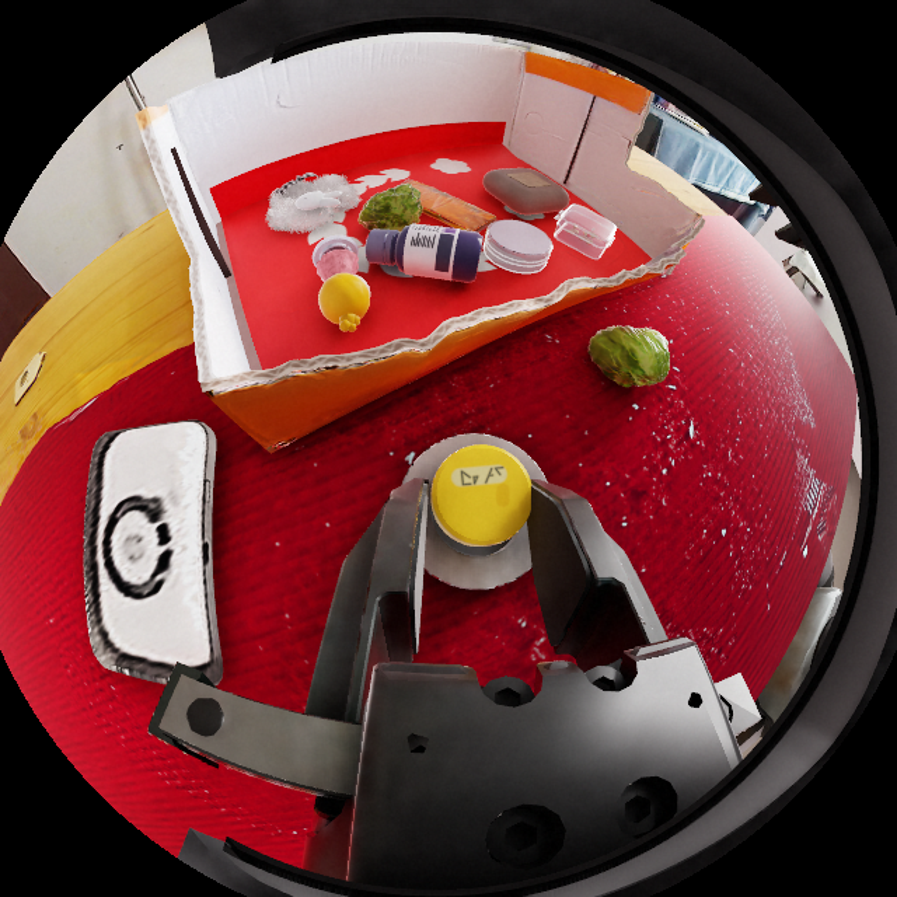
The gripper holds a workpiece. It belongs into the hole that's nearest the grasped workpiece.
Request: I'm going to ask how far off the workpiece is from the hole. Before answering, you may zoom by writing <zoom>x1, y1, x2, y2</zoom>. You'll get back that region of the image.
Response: <zoom>410, 400, 610, 600</zoom>
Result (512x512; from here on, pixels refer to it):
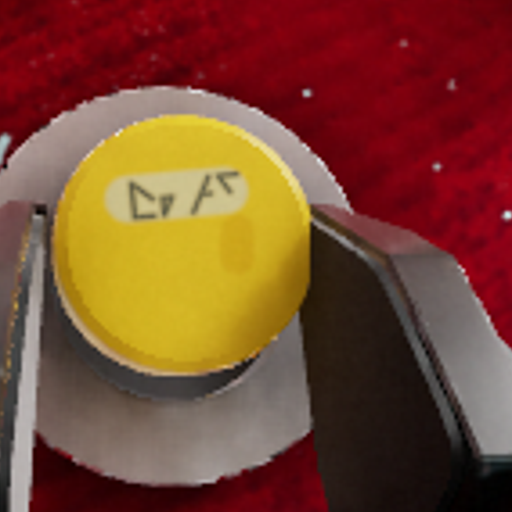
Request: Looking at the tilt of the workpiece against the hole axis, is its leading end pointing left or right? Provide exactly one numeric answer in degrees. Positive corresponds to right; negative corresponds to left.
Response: 3.1
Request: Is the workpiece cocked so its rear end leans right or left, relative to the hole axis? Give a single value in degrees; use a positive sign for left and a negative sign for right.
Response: 3.1
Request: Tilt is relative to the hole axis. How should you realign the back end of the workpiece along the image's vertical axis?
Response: Tilt it up
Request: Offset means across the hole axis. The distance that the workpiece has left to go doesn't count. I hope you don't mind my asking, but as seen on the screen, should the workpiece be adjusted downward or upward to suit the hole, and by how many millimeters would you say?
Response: Downward, 2.6 mm
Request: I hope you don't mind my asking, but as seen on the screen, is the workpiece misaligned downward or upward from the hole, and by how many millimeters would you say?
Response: Upward, 2.6 mm
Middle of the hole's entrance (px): x=175, y=278
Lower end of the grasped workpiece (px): x=175, y=254
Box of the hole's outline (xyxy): [51, 161, 294, 401]
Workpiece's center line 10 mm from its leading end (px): x=185, y=242
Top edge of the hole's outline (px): x=172, y=160
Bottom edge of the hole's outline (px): x=177, y=401
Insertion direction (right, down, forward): [-0.09, 0.34, 0.94]
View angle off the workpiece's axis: 10.4°
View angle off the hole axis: 14.0°
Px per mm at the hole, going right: 7.6
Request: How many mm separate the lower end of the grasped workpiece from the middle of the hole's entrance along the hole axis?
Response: Hard to tell when looking along the axis: probably 0 to 11 mm. A side view would help.
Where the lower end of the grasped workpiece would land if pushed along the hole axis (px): x=171, y=258
